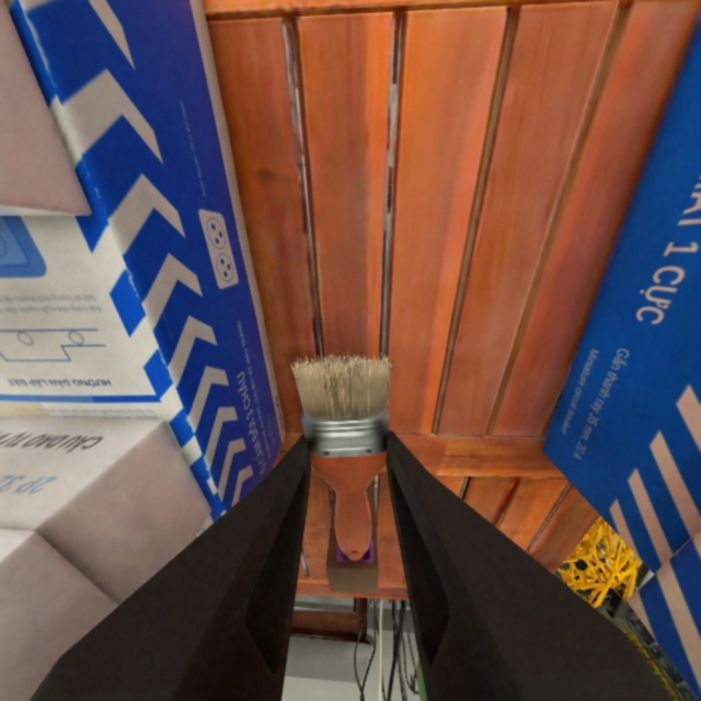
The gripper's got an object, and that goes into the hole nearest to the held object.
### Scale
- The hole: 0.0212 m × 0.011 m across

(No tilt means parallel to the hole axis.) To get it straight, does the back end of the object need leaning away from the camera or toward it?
Away from the camera
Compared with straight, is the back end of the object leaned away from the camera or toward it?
Toward the camera
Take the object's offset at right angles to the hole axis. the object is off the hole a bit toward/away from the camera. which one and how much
toward, 3.1 mm
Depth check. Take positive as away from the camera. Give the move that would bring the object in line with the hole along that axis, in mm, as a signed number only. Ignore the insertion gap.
+3.1
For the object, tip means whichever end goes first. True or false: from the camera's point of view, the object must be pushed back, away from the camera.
True
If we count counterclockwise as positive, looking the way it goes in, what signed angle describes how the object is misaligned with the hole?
4°
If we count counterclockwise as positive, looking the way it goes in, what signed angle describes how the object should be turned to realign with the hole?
-4°
